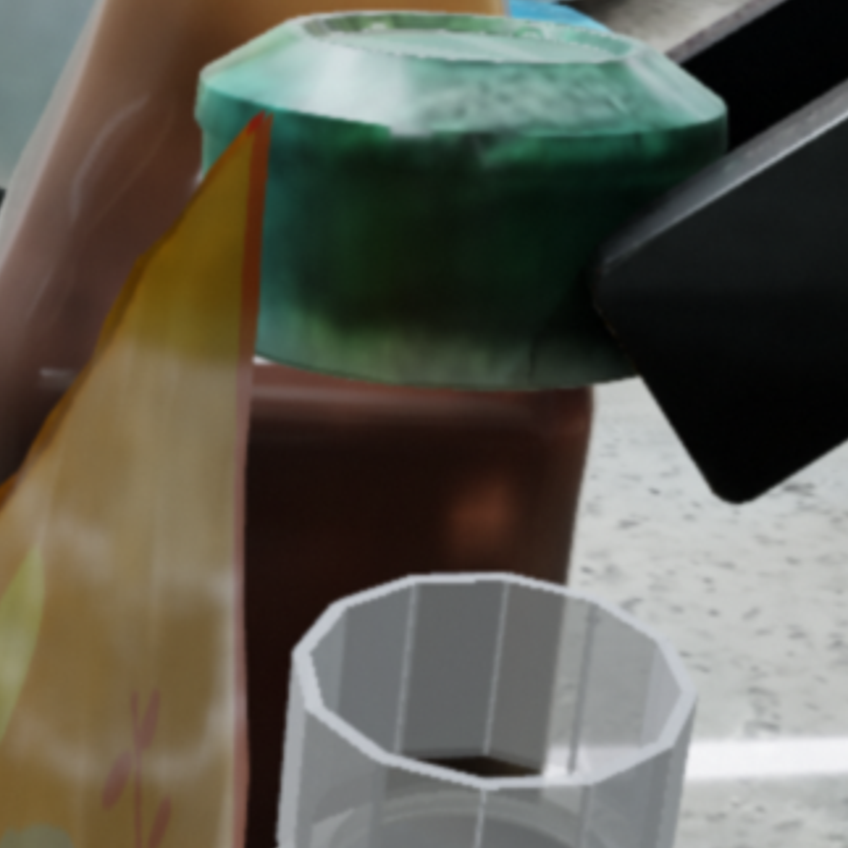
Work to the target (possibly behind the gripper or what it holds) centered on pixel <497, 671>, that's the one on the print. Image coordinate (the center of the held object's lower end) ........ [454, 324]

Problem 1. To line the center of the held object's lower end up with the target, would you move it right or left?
Right
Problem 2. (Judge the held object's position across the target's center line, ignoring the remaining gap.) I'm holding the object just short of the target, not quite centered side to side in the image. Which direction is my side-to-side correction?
Rightward.
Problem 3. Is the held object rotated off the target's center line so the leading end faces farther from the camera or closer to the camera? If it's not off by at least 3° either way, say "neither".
Closer
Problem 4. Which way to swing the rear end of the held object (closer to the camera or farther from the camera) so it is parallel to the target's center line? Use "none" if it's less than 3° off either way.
Closer
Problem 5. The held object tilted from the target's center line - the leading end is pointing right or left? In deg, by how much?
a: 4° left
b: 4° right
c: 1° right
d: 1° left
b
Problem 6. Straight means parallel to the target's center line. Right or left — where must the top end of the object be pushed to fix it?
It must be pushed to the right.
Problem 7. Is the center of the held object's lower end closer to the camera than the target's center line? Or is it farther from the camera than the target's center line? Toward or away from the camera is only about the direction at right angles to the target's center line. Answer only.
Farther
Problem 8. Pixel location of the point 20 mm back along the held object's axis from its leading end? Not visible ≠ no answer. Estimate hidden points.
[466, 74]
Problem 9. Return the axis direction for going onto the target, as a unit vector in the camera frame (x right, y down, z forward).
[-0.14, 0.92, 0.35]
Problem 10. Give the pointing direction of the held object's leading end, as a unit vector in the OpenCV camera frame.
[-0.07, 0.97, 0.24]
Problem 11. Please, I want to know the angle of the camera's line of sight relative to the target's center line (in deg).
59°
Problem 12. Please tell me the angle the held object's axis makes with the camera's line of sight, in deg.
75°
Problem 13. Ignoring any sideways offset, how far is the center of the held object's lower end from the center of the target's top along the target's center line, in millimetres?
30.1 mm
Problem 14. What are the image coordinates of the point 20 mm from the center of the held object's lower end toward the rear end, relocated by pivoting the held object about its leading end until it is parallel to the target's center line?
[481, 82]
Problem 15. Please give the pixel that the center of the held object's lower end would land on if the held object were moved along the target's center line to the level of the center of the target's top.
[418, 654]
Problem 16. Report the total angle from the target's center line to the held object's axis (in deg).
8°
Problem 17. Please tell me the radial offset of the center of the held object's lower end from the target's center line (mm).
6.9 mm
